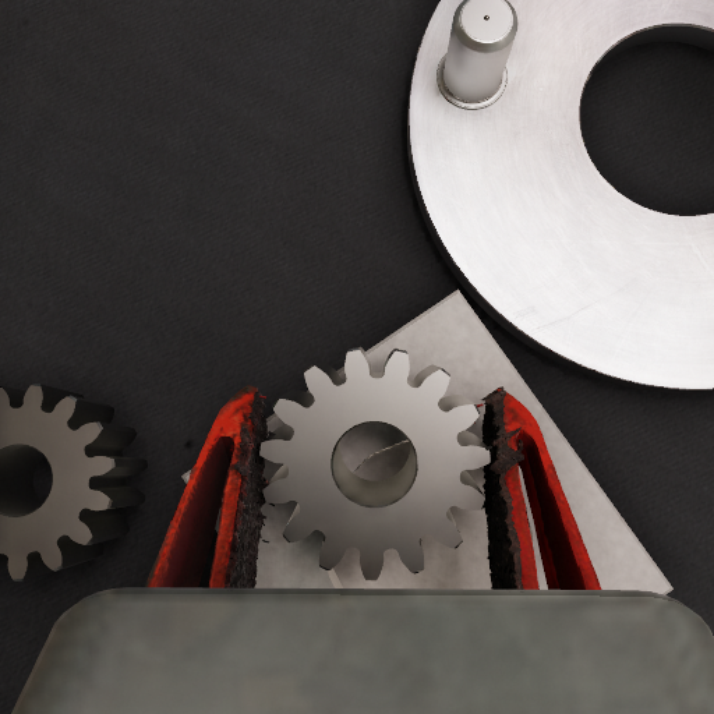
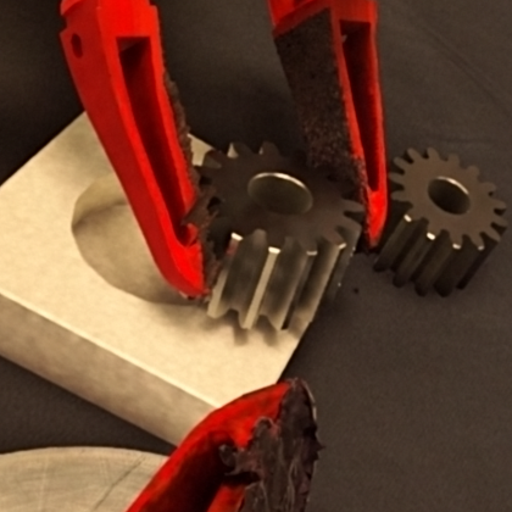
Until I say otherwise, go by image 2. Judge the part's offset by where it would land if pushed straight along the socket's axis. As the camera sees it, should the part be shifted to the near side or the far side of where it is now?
the far side

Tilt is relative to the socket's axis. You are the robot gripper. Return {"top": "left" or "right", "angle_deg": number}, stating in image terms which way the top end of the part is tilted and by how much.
{"top": "left", "angle_deg": 7}

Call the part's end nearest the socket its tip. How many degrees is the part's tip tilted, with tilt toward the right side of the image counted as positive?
7°

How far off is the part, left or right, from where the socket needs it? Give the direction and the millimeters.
23.2 mm right

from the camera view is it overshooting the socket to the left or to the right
to the right

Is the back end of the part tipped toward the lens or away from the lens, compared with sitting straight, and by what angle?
Away from the lens, 7°

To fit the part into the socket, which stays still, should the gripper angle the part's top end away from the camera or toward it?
Angle the top end 7 degrees toward the camera.
